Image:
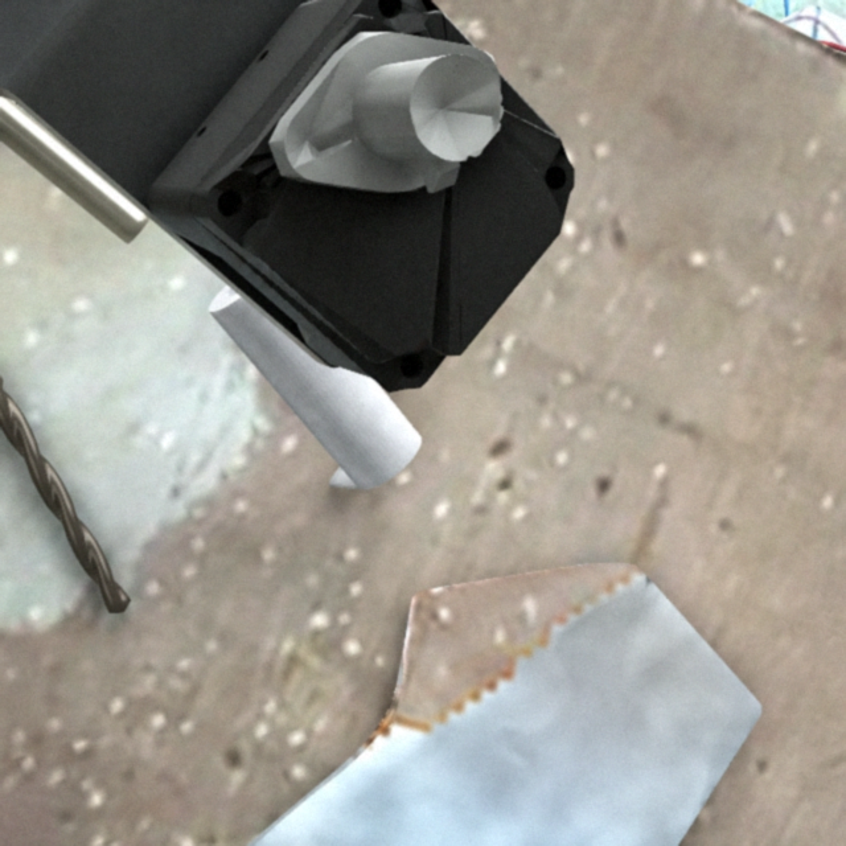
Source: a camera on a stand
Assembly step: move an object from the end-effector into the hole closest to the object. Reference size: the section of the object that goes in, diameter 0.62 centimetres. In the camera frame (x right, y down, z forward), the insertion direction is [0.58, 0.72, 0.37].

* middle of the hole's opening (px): (241, 283)
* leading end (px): (139, 230)
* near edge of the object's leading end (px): (140, 232)
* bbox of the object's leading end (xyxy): [127, 215, 150, 244]
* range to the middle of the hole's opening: 25.2 cm
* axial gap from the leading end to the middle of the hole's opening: 19.2 mm
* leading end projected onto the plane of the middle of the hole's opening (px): (212, 316)
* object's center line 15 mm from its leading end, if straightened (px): (78, 159)
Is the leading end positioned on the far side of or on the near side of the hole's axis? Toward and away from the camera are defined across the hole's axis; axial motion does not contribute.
near side
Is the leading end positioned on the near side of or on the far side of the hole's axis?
near side
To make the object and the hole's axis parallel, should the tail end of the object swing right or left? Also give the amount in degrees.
11° right
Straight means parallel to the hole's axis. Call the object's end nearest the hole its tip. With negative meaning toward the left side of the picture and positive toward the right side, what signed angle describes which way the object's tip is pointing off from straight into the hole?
+11°
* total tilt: 11°
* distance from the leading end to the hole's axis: 9.0 mm
